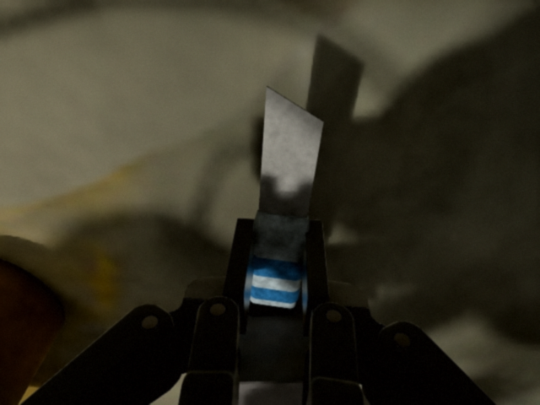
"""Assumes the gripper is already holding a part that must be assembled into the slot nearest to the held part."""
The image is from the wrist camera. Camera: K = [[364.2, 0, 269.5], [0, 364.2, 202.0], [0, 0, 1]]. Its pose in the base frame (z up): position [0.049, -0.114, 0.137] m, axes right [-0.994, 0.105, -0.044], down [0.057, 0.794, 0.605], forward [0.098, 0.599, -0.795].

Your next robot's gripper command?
Swing the part's tail end 9.6° left and 2.6° away from the camera, pivoting on its leading end. Twist it 5.3° counterclockwise, as seen from its tail end. Then slide it straight in.
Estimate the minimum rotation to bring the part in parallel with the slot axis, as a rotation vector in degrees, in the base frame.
[1, 0, 10]
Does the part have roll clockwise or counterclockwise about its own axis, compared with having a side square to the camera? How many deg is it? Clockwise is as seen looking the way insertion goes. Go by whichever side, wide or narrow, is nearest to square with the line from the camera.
Clockwise, 1.0°
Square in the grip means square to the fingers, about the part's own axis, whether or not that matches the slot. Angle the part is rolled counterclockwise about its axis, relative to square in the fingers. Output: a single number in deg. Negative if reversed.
-4.0
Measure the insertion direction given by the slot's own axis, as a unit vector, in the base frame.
[0.00, 1.00, 0.00]
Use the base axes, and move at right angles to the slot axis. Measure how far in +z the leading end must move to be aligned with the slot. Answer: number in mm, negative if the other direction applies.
-0.4
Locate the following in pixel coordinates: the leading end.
(272, 302)
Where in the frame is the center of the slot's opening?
(272, 307)
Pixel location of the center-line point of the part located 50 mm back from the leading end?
(282, 220)
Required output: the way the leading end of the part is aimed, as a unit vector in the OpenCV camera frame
[-0.07, 0.78, 0.62]
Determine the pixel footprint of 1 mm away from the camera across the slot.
1.8
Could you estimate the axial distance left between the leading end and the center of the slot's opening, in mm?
4.4 mm
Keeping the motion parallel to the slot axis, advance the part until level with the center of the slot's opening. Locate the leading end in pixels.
(273, 308)
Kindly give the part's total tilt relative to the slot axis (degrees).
10.0°
